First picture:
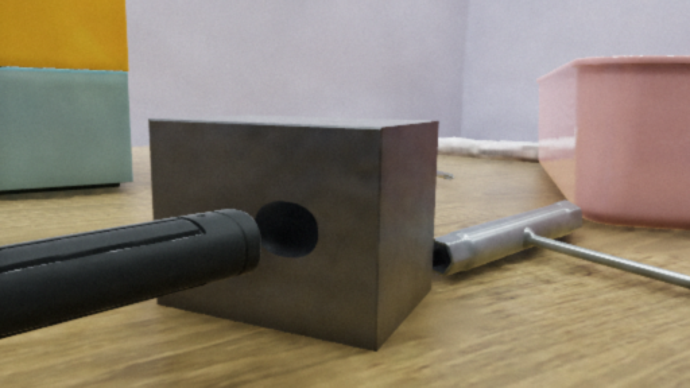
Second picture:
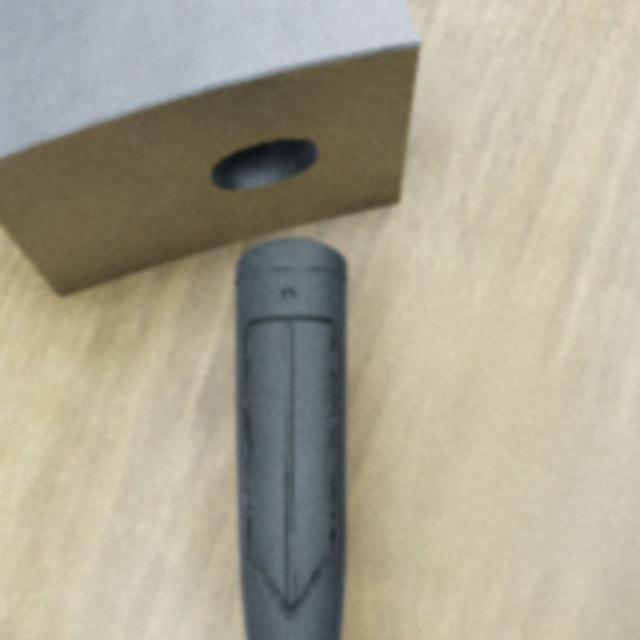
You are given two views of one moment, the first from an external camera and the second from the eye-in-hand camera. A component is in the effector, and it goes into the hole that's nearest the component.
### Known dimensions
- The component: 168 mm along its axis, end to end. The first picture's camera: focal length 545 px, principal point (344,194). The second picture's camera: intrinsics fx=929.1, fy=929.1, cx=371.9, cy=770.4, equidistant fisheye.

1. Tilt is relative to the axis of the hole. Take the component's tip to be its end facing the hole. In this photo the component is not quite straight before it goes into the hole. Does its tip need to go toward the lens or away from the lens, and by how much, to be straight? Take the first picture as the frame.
Away from the lens, 13°

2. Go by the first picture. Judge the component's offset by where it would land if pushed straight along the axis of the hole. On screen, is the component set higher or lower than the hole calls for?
higher

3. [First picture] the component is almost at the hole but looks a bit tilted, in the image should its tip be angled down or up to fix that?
its tip should be angled up.

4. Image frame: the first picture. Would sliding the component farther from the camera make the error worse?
No

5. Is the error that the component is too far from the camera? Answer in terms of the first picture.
No
